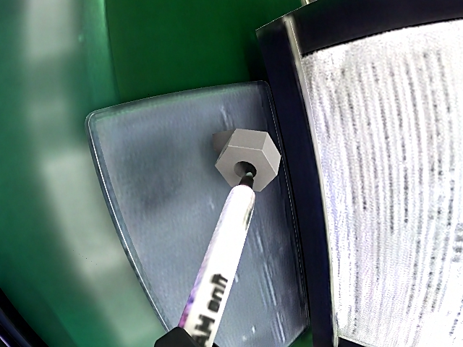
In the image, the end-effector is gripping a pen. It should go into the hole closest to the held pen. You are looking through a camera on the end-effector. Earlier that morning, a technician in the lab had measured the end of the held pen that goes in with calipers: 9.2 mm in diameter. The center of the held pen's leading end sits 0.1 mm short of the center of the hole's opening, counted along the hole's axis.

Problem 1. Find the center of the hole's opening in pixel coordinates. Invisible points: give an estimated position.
(245, 170)
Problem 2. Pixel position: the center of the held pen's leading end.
(250, 173)
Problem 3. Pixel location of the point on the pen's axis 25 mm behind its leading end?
(240, 202)
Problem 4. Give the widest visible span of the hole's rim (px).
23
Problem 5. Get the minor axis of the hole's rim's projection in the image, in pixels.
17
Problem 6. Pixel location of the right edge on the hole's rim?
(256, 174)
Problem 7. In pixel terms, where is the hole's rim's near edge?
(247, 161)
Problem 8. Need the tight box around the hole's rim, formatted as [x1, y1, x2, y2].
[233, 161, 256, 179]
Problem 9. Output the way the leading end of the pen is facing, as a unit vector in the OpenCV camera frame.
[0.27, -0.67, 0.70]
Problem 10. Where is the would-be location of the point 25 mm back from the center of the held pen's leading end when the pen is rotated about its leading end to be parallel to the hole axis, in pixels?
(240, 202)
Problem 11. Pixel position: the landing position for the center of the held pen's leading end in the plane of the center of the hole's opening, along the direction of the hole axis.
(250, 173)
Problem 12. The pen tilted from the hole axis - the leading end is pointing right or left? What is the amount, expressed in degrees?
0.3° left
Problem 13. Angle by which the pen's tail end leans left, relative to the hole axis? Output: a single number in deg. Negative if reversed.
-0.3
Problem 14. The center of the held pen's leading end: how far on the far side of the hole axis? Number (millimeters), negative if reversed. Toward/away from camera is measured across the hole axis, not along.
+0.8
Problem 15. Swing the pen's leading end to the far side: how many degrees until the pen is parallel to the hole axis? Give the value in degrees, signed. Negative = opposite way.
-0.1
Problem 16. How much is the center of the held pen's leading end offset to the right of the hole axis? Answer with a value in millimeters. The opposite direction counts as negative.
+3.6
